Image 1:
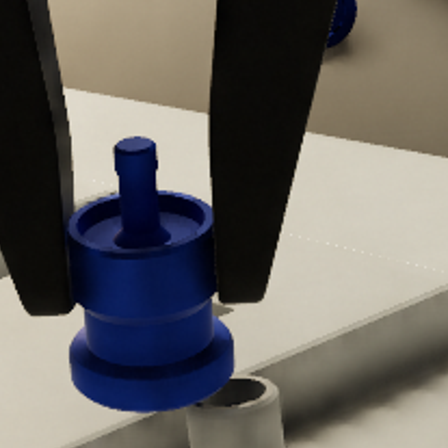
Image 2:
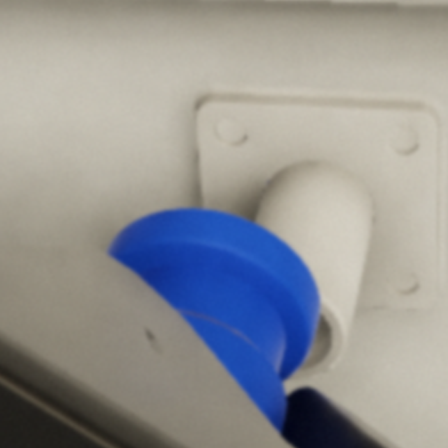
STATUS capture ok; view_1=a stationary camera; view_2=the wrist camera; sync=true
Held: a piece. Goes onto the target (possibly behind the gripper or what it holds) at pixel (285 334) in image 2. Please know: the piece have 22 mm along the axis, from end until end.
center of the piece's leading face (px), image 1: [153, 373]
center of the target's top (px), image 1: [230, 392]
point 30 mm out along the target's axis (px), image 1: [189, 60]
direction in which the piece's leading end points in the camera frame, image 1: [0.10, 0.88, 0.47]
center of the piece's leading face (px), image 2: [211, 286]
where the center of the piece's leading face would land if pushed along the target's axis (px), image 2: [217, 268]
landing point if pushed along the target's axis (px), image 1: [156, 395]
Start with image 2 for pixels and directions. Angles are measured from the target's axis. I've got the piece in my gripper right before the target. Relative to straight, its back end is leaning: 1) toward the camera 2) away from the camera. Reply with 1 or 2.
2
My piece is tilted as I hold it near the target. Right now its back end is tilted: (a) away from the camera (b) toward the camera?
a
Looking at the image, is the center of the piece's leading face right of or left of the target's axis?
left
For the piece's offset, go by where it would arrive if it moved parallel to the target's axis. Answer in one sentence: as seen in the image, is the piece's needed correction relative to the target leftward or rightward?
Its needed correction is rightward.
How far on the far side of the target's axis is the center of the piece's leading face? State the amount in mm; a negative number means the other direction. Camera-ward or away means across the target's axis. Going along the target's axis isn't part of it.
-3.8
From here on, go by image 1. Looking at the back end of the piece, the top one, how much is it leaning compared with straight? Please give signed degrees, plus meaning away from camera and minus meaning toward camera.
-8°
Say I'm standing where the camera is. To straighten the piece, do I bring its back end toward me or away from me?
Away
